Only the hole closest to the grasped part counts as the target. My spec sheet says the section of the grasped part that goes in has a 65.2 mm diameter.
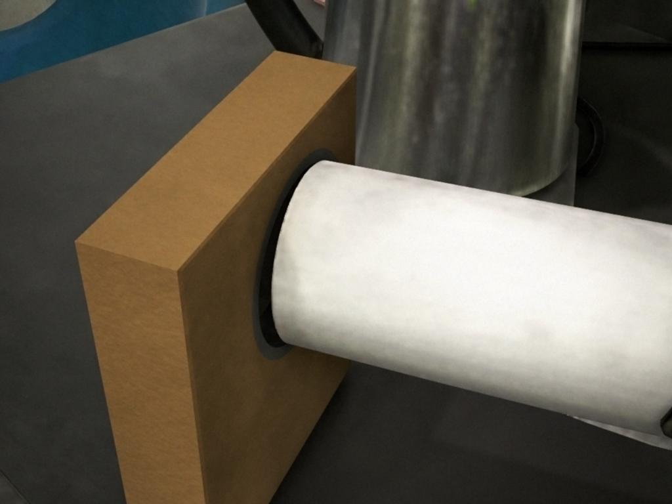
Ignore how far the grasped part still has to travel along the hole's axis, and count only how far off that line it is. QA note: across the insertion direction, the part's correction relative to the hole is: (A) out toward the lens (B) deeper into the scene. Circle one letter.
B
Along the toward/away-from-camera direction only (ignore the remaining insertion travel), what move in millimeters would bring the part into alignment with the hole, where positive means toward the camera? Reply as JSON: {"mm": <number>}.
{"mm": -15.8}
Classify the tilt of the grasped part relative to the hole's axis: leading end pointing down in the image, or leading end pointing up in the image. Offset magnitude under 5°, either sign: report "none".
none
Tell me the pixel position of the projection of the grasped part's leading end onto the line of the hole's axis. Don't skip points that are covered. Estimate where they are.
(319, 260)
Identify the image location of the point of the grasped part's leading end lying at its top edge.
(326, 161)
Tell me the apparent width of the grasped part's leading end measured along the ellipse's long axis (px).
187 px
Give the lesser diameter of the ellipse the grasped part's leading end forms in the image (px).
58 px
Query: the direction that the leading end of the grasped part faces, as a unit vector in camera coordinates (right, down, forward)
[-0.94, -0.20, 0.28]
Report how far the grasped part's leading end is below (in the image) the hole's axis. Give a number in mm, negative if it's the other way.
-1.6
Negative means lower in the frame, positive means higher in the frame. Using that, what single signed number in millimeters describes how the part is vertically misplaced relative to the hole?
+1.6 mm
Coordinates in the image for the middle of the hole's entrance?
(301, 255)
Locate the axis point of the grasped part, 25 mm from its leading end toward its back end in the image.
(374, 266)
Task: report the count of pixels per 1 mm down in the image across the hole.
2.7
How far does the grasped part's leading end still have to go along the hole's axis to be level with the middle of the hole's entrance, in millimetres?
7.4 mm
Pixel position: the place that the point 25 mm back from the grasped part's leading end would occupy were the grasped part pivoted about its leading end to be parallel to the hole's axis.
(373, 270)
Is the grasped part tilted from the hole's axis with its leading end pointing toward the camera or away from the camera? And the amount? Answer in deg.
toward, 1.5°
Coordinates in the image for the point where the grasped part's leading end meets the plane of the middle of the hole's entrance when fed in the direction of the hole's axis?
(287, 246)
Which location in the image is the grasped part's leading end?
(307, 252)
